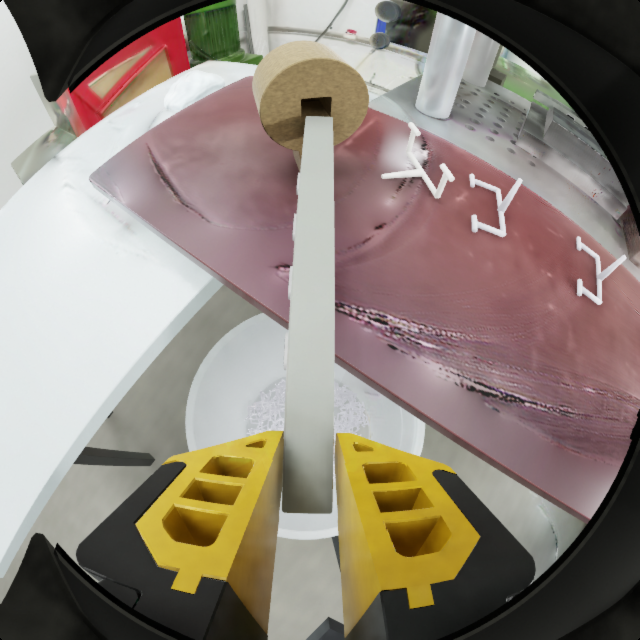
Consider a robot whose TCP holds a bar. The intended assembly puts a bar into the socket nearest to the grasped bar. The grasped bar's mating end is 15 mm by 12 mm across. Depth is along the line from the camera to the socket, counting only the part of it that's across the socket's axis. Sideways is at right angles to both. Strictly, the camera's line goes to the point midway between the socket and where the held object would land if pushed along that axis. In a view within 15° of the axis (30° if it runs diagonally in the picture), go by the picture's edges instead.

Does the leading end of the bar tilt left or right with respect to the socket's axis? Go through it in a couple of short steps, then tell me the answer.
Leading end at (318, 124)
50 mm back along its center line: (316, 181)
If it were straight, that would be at (346, 175)
The difference has a component of 28.7 px left
At about 2.16 px/mm, that's 28.7 / 2.16 = 13.3 mm
Its tail end leans asin(13.3 / 50) = 15° that way, so its leading end points right
Answer: Right
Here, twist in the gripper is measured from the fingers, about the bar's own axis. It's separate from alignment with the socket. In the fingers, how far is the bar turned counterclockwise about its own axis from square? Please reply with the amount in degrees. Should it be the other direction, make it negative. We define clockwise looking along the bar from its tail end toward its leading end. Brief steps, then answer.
Across its leading end, its midline runs from (305, 124) to (332, 125)
Square in the fingers, that would run from (305, 124) to (332, 124)
So it's rolled about 1° clockwise
Answer: -1
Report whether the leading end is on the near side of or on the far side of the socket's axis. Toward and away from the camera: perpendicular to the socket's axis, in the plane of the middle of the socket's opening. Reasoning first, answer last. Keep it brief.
Leading end at (318, 124), socket at (316, 108)
Gap along the axis ≈ 5.2 mm
Pushed straight in, it lands at (316, 120)
Its miss has a component of 10.9 px to the far side
Scale that way ≈ 1.43 px/mm
Offset = 10.9 / 1.43 = 7.6 mm
Answer: Far side
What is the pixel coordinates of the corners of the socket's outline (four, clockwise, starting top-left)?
(301, 99), (331, 96), (330, 117), (301, 120)
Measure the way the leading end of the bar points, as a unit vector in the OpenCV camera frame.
[0.02, -0.93, 0.37]
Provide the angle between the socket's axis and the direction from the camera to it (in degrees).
30°
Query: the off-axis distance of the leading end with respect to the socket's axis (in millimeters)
8.3 mm
